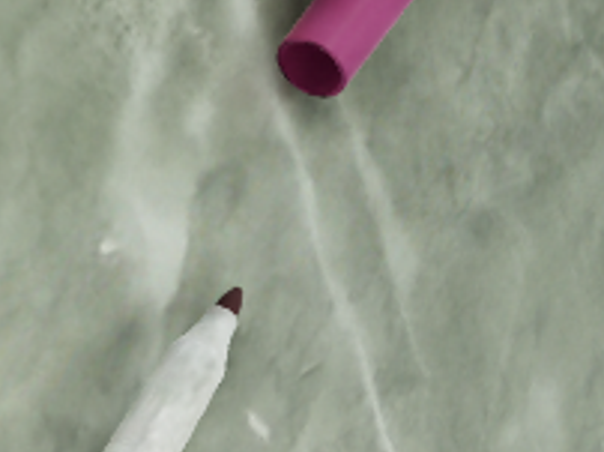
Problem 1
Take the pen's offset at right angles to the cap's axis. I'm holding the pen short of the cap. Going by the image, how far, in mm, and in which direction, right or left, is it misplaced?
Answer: 10.1 mm, right
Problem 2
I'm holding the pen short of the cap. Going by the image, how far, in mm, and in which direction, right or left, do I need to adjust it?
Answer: 10.1 mm, left
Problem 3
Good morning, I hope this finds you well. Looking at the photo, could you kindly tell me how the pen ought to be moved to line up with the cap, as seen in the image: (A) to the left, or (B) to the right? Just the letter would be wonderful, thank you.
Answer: A
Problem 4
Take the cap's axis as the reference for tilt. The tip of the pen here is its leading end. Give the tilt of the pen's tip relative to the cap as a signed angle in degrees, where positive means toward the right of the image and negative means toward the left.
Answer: -4.2°
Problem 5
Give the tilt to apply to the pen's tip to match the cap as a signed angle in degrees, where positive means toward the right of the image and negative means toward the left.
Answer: +4.2°
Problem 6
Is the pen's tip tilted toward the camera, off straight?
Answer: No.
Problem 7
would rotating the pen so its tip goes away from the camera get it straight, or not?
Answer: no
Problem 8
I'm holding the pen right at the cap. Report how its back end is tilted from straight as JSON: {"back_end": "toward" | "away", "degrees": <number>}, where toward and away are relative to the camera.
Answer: {"back_end": "toward", "degrees": 12.8}
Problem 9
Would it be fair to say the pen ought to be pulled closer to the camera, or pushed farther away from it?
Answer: pulled
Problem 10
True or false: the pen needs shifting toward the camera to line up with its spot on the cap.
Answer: True
